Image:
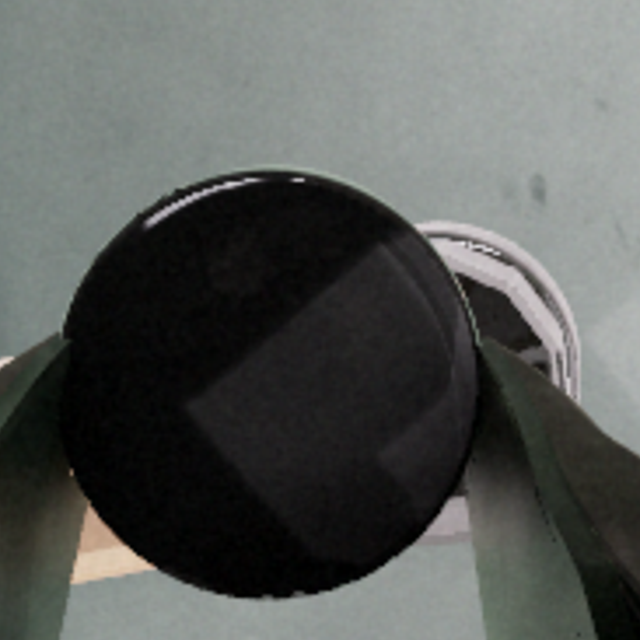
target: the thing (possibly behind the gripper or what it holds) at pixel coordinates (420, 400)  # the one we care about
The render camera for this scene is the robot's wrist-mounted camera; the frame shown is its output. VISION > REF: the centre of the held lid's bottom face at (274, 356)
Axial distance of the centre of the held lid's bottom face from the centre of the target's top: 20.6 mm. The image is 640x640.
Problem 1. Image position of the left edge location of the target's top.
(275, 394)
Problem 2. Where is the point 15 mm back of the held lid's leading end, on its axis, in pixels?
(269, 379)
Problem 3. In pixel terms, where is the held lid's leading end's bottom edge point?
(274, 549)
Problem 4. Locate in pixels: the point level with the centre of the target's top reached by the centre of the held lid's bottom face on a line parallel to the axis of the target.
(309, 327)
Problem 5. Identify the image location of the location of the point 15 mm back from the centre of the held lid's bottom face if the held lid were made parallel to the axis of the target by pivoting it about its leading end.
(242, 383)
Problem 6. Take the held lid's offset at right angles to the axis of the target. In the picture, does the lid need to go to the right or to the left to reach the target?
It needs to go to the right.
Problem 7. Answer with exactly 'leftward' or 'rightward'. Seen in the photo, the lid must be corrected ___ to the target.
rightward
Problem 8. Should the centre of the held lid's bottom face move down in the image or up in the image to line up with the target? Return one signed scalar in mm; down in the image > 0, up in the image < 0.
9.3
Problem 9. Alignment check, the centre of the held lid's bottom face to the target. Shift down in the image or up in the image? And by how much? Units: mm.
down, 9.3 mm
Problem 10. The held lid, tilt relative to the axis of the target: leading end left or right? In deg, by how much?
left, 11°
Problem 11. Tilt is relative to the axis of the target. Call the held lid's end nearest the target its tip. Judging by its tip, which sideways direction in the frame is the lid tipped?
Left
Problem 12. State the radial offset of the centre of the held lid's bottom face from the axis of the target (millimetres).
17.5 mm
